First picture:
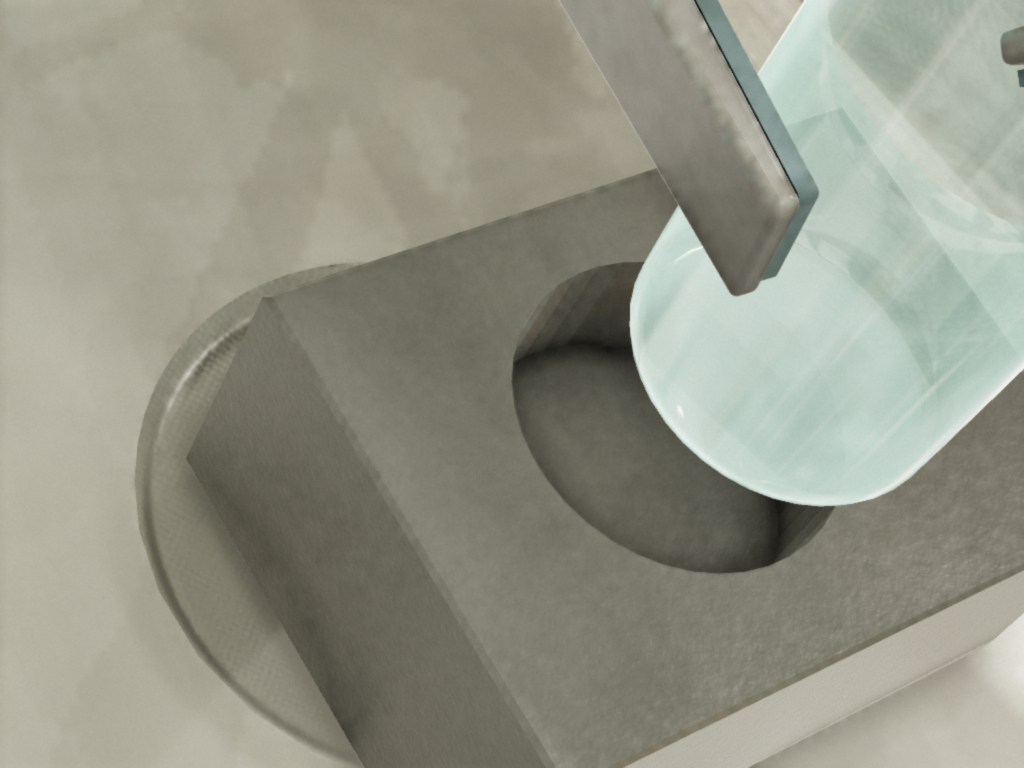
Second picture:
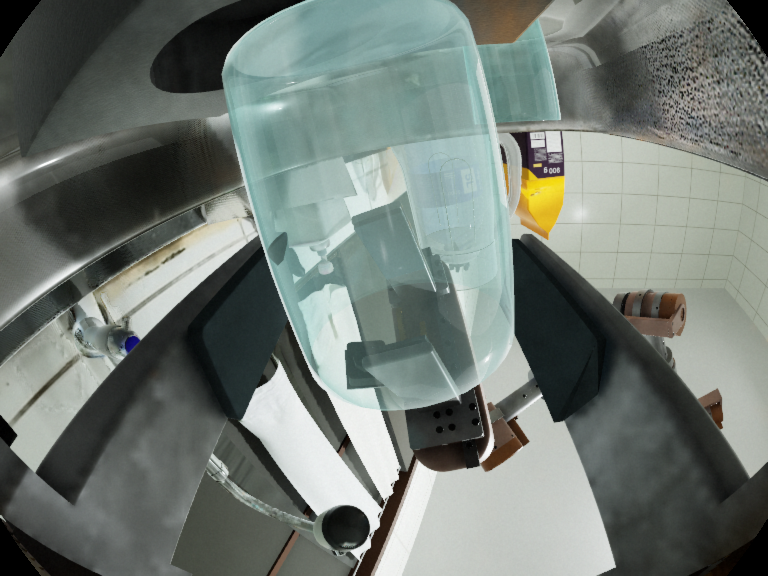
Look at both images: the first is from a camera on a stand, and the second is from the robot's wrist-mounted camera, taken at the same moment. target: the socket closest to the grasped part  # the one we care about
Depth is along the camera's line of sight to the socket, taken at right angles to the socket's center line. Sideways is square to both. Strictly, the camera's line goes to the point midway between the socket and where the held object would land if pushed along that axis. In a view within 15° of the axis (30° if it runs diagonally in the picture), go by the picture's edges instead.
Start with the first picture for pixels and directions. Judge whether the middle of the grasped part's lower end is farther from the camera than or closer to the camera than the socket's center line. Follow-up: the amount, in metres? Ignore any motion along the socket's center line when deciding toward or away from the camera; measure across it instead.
Farther, 0.0153 m
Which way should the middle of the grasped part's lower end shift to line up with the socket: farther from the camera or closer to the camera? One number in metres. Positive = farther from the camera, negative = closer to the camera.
-0.0153
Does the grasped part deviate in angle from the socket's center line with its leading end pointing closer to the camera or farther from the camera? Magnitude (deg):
Closer, 1°
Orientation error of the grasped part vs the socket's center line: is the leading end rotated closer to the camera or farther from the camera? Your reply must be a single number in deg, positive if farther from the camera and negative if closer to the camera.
-1
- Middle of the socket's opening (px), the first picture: (681, 412)
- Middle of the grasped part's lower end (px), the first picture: (779, 366)
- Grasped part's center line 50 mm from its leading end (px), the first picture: (938, 166)
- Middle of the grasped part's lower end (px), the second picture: (343, 40)
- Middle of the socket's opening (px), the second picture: (268, 49)
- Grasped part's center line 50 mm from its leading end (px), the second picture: (392, 256)
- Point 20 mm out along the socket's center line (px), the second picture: (286, 127)
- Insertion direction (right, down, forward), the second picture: [-0.20, -0.87, -0.46]
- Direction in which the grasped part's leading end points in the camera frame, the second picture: [-0.21, -0.87, -0.45]
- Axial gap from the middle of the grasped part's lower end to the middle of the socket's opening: 0.0043 m
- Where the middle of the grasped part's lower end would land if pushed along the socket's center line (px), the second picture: (339, 23)
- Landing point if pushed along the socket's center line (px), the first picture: (767, 381)
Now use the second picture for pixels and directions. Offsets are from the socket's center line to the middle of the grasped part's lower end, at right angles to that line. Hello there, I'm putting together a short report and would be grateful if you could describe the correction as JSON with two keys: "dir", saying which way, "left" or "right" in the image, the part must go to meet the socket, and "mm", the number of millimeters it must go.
{"dir": "left", "mm": 16.0}
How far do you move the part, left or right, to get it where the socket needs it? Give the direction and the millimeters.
16.0 mm left
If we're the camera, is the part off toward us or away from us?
toward us
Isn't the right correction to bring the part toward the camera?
No
